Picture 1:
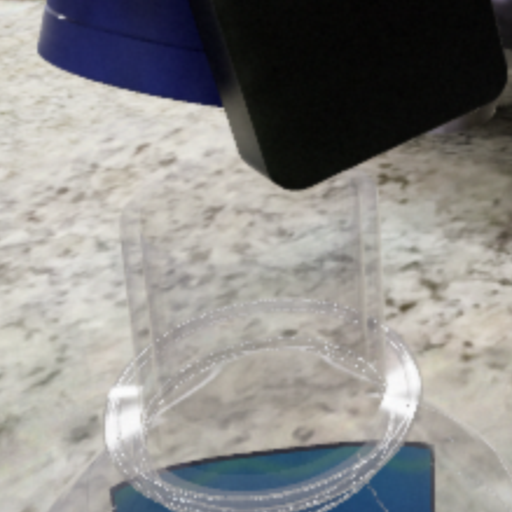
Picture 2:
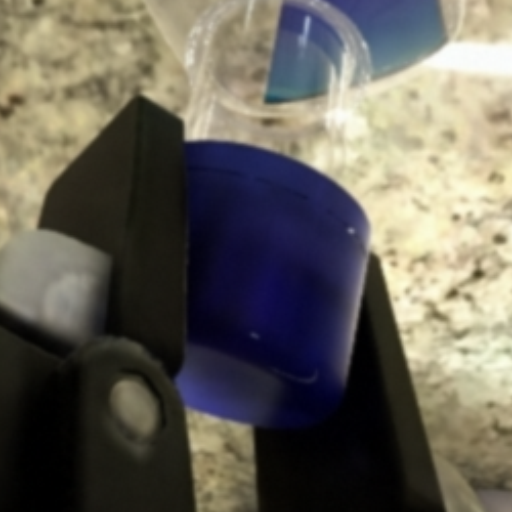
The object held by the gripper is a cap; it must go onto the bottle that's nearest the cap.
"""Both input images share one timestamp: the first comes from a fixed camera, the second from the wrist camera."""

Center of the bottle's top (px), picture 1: (251, 204)
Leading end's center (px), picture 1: (214, 75)
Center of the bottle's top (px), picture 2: (261, 150)
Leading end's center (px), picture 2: (253, 207)
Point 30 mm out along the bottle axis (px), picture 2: (230, 327)
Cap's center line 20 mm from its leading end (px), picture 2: (209, 364)
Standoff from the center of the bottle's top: 14.7 mm
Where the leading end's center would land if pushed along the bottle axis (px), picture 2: (266, 132)
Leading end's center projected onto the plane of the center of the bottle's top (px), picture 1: (226, 221)
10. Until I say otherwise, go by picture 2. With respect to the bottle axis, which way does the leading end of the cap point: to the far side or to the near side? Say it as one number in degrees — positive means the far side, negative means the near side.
-17.0
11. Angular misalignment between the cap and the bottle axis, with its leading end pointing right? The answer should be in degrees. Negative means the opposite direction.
5.3
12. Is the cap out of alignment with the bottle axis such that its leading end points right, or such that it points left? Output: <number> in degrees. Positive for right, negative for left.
5.3
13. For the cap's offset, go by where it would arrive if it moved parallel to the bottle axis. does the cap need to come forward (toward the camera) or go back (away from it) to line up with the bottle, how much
back, 3.8 mm
